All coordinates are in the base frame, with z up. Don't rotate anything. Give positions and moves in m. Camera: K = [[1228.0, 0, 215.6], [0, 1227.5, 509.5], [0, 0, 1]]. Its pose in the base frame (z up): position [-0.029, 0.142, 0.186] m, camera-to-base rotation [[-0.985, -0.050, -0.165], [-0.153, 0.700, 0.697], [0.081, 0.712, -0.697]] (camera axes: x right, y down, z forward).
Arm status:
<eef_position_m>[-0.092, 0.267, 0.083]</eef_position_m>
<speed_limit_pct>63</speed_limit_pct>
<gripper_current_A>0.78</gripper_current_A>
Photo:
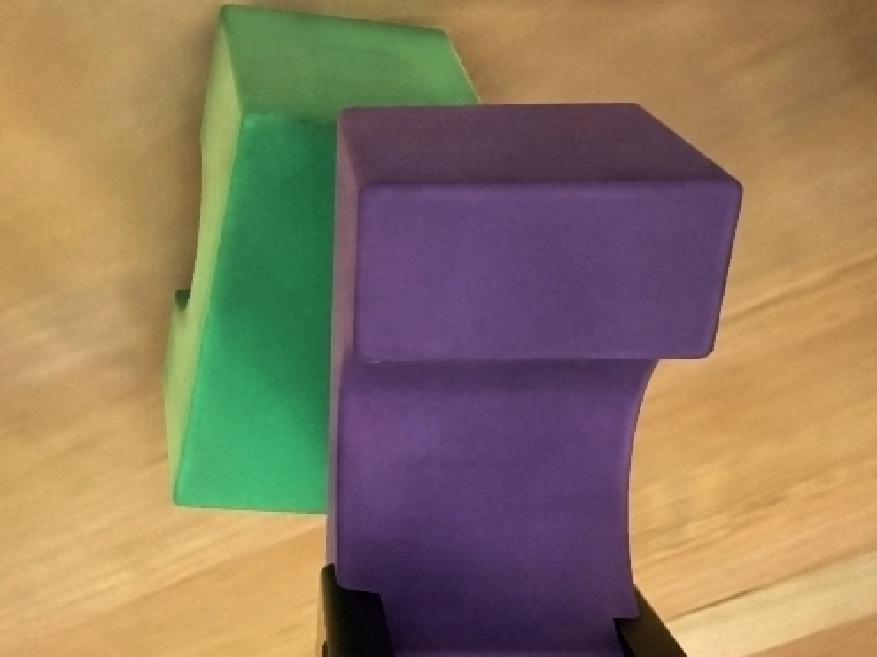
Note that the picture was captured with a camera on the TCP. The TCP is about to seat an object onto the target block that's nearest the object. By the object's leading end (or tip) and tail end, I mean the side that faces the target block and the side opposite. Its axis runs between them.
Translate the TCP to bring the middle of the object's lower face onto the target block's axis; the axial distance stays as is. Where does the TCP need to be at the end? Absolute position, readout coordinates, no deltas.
[-0.077, 0.279, 0.083]
